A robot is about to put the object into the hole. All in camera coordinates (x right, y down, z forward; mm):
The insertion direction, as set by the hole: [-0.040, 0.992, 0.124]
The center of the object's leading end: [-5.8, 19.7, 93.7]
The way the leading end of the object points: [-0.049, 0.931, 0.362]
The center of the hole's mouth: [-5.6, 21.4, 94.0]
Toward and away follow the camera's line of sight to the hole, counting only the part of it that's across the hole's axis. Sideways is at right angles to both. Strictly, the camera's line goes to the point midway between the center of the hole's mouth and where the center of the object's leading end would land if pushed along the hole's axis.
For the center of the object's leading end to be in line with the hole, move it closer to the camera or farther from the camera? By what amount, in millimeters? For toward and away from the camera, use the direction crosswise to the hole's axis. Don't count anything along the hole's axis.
0 mm
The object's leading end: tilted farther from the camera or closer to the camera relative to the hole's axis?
Farther
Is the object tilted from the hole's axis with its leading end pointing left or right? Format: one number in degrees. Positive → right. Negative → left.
0
